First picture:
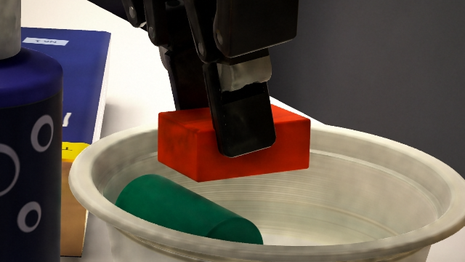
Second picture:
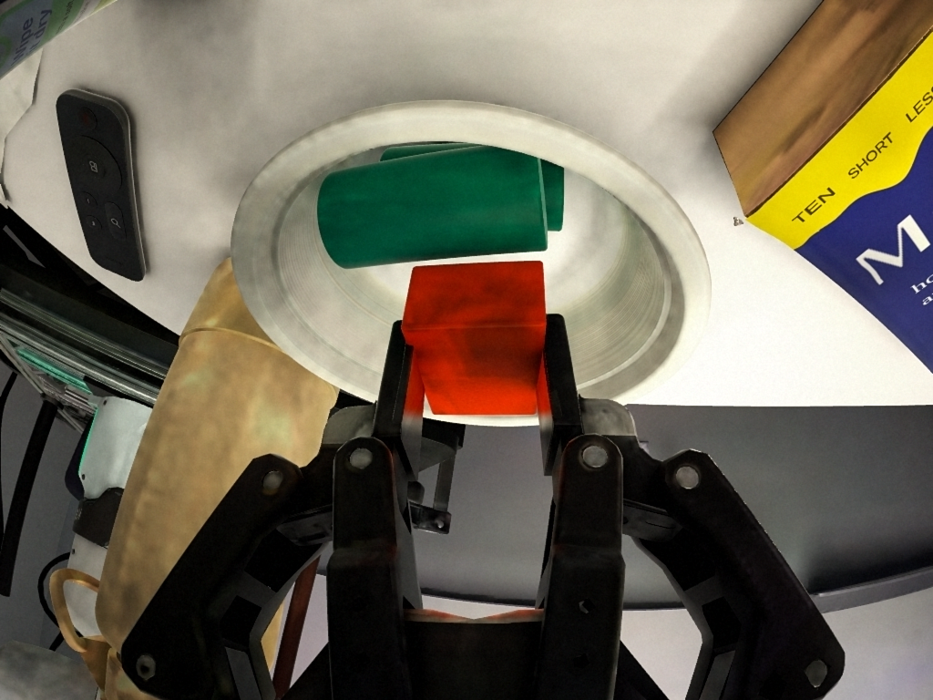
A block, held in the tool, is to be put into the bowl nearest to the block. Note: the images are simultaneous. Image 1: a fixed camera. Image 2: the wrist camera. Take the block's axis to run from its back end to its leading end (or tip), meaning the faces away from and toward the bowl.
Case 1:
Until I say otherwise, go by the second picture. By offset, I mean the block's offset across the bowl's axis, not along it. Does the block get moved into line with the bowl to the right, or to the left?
left

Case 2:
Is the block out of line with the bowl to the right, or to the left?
right

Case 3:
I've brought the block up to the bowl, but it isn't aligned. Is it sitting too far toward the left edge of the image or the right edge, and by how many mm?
The right edge, 6.0 mm

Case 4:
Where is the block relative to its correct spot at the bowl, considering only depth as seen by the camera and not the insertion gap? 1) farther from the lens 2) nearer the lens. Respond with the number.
2

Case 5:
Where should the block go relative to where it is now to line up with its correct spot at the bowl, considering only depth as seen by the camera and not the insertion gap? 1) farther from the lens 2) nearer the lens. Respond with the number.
1

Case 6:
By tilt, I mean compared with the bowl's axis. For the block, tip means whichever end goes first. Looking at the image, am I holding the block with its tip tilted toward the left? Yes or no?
Yes
